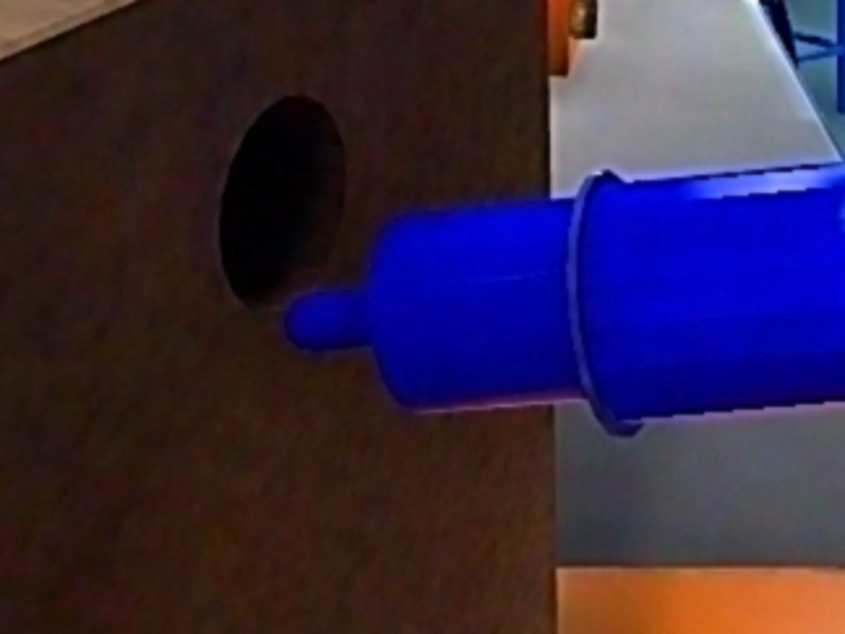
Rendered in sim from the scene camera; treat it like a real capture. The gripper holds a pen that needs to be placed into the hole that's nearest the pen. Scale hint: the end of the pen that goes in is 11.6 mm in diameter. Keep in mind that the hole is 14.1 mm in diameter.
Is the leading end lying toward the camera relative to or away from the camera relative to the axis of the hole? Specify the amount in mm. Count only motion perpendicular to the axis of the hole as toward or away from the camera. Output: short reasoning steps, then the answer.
Leading end at (287, 325), hole at (286, 204)
Gap along the axis ≈ 4.8 mm
Pushed straight in, it lands at (218, 310)
Its miss has a component of 43.5 px toward the camera
Scale that way ≈ 8.96 px/mm
Offset = 43.5 / 8.96 = 4.9 mm
=> 4.9 mm toward
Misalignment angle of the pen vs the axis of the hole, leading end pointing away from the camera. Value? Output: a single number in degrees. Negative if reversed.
-1
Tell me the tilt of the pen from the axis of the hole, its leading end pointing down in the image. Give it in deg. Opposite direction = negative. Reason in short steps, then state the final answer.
Leading end at (287, 325)
30 mm back along its center line: (776, 280)
If it were straight, that would be at (764, 425)
The difference has a component of 145.1 px up in the image
At about 17.96 px/mm, that's 145.1 / 17.96 = 8.1 mm
Its back end leans asin(8.1 / 30) = 16° that way, so its leading end points down in the image
=> 16
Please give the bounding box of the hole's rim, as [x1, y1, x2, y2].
[218, 94, 346, 313]
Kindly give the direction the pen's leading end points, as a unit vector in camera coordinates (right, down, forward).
[-0.98, 0.10, 0.19]
